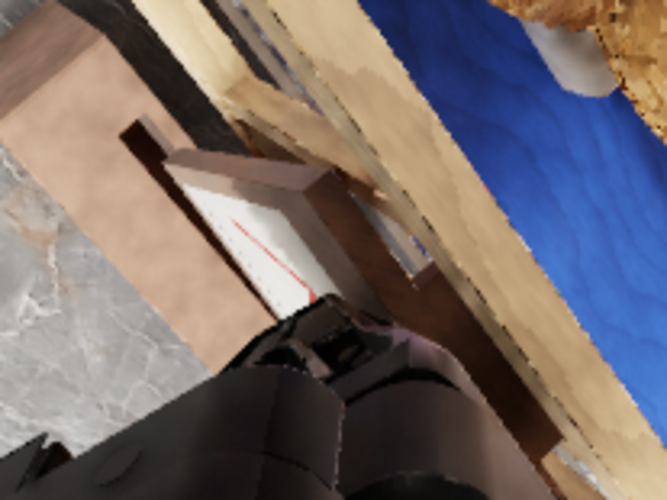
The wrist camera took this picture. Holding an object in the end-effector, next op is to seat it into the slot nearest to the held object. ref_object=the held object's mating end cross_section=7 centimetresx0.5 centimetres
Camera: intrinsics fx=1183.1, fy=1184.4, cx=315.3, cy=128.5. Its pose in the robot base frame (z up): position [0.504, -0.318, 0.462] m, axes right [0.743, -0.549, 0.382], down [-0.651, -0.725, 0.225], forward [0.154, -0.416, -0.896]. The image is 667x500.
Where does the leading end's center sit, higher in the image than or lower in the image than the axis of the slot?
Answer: Lower
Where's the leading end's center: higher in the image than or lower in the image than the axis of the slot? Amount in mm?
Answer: Lower, 2.9 mm
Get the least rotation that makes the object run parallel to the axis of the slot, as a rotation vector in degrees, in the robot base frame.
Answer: [11, -5, 0]
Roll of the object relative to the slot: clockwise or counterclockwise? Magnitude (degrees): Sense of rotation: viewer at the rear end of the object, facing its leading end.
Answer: Clockwise, 4°
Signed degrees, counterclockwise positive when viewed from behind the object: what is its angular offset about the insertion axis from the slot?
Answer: -4
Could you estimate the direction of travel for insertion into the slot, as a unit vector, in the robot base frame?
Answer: [0.00, 0.00, -1.00]
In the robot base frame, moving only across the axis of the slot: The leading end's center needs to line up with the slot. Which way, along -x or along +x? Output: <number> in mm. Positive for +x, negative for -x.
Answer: +0.7
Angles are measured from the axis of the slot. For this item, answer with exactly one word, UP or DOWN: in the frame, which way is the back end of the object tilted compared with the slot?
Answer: UP
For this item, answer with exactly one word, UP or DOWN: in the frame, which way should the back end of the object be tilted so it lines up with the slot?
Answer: DOWN
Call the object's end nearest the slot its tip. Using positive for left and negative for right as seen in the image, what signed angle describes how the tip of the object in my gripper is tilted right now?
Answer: -2°
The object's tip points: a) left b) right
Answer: b
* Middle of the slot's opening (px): (235, 248)
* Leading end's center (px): (276, 295)
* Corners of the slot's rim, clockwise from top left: (117, 136), (145, 112), (340, 347), (316, 369)
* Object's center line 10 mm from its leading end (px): (292, 302)
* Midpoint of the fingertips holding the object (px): (370, 427)
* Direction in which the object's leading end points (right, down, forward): [-0.33, -0.02, 0.94]
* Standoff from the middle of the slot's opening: 21.0 mm
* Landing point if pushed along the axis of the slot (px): (241, 260)
